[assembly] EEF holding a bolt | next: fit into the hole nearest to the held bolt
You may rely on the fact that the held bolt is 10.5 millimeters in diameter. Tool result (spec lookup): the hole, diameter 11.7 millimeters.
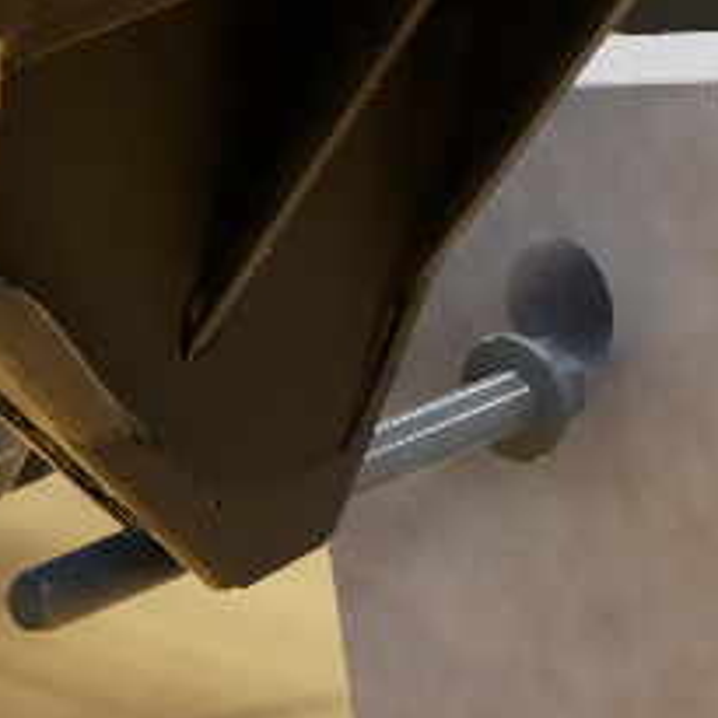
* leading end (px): x=557, y=380
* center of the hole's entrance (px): x=559, y=305
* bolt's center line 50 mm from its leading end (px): x=125, y=564
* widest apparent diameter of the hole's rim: 145 px
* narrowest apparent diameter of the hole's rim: 102 px
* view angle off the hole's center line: 44.8 degrees
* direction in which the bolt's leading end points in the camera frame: [0.60, -0.26, 0.76]
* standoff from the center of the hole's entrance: 2.9 mm
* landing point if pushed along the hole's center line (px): x=581, y=372
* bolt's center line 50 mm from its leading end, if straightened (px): x=86, y=528
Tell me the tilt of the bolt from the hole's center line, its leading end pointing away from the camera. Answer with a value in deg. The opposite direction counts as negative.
3.3
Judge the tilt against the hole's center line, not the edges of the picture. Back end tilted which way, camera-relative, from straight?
Toward the camera.
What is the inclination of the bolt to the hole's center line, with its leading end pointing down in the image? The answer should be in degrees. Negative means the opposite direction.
-3.8
